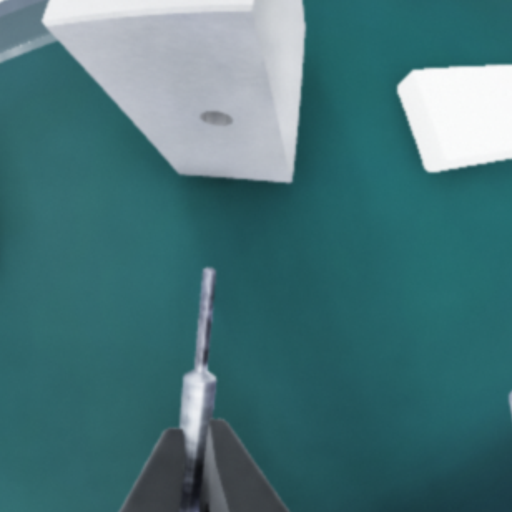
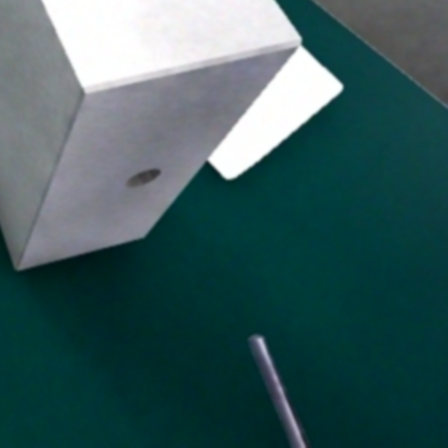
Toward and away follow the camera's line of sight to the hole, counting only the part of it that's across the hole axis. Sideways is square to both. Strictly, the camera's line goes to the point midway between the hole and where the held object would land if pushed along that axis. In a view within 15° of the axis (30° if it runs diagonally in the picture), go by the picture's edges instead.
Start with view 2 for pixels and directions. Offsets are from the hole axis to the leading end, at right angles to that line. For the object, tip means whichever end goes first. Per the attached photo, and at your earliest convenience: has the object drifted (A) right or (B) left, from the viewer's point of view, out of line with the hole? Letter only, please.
A
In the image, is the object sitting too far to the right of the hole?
Yes
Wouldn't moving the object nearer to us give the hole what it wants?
No
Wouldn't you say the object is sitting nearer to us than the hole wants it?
Yes
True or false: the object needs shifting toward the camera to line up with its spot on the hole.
False
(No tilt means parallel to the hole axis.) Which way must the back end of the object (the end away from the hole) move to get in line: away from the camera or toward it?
Toward it
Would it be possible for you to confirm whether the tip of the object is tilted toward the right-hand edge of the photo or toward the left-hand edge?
It is tilted toward the right-hand edge.
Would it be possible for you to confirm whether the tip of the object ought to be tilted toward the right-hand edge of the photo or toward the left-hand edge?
It ought to be tilted toward the left-hand edge.
